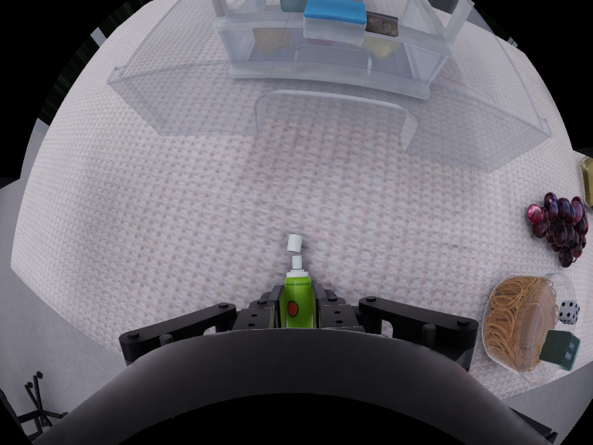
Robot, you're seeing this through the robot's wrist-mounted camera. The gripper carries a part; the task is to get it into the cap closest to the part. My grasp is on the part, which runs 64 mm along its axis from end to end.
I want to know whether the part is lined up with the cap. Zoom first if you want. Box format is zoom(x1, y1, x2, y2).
zoom(250, 220, 350, 320)
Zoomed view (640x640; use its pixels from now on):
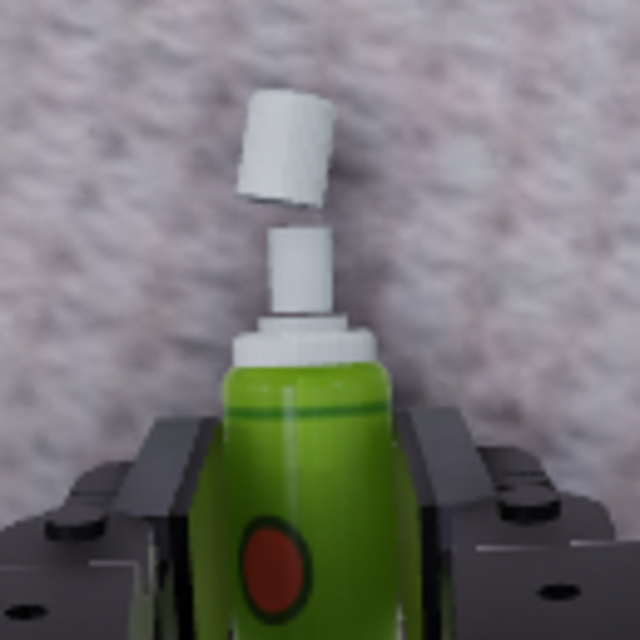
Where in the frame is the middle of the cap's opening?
(279, 202)
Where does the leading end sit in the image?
(299, 228)
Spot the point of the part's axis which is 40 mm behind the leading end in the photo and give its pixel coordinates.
(315, 603)
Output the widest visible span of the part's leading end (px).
61 px
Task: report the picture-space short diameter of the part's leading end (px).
3 px
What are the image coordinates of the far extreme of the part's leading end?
(299, 230)
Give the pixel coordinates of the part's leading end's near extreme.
(300, 226)
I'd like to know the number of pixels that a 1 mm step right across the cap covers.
9.5
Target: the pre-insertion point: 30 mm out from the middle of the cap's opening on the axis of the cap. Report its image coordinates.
(237, 482)
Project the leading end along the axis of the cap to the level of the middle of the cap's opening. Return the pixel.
(302, 205)
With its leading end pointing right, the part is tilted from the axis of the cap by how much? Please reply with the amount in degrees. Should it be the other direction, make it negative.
-11
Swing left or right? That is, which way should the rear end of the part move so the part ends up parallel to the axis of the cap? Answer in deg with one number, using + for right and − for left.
-11
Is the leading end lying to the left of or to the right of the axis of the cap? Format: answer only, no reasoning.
right
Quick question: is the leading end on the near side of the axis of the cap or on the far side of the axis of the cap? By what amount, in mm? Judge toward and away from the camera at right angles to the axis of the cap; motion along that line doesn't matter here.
Unclear from this view: probably between 14.0 mm to the near side and 11.0 mm to the far side. I'd look again from closer, or from another side.
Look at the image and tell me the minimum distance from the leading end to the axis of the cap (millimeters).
2.6 mm
